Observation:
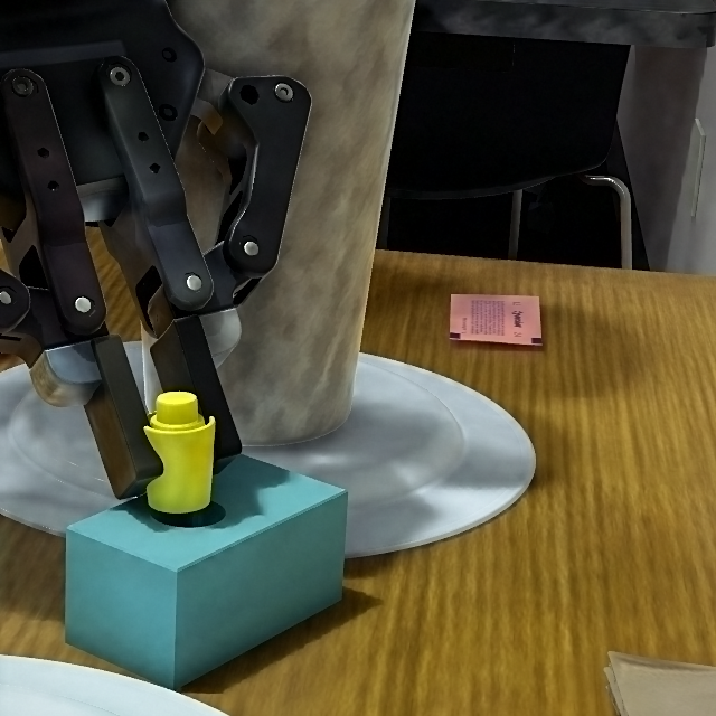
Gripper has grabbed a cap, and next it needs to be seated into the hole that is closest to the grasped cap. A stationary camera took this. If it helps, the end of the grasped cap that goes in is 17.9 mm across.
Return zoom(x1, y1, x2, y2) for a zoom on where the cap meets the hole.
zoom(80, 370, 260, 550)
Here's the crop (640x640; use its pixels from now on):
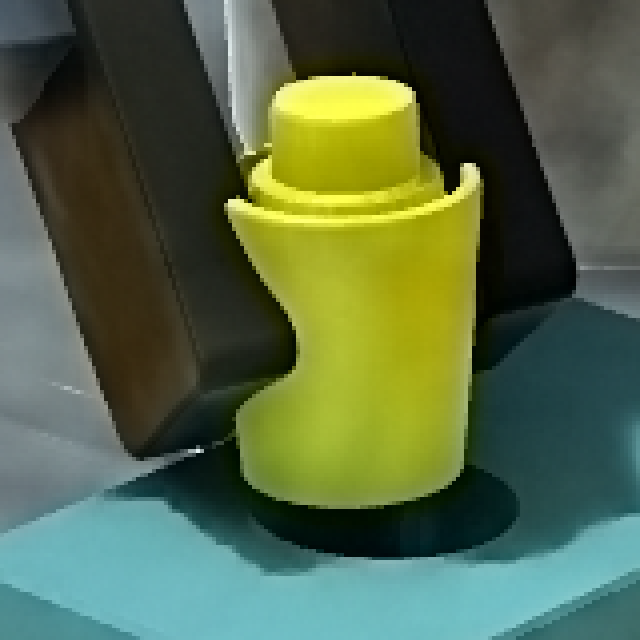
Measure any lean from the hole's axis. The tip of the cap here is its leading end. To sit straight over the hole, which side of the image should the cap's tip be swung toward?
Left
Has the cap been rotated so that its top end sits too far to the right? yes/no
no
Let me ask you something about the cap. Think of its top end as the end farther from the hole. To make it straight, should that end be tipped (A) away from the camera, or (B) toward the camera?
B
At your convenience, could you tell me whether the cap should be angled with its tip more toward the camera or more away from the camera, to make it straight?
Away
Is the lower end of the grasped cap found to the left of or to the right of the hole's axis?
Left
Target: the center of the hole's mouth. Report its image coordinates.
(383, 503)
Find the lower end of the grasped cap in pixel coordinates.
(352, 468)
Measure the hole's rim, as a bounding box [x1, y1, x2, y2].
[248, 450, 518, 559]
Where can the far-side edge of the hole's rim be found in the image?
(385, 450)
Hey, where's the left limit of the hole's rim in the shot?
(247, 500)
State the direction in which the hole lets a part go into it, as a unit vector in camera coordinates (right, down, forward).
[-0.06, 0.94, 0.32]
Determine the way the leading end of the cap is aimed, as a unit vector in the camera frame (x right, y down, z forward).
[0.00, 0.95, 0.30]
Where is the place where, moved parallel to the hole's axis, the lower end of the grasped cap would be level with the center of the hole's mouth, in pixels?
(351, 505)
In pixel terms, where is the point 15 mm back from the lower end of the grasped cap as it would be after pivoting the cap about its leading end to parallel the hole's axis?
(359, 266)
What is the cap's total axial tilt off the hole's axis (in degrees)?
3
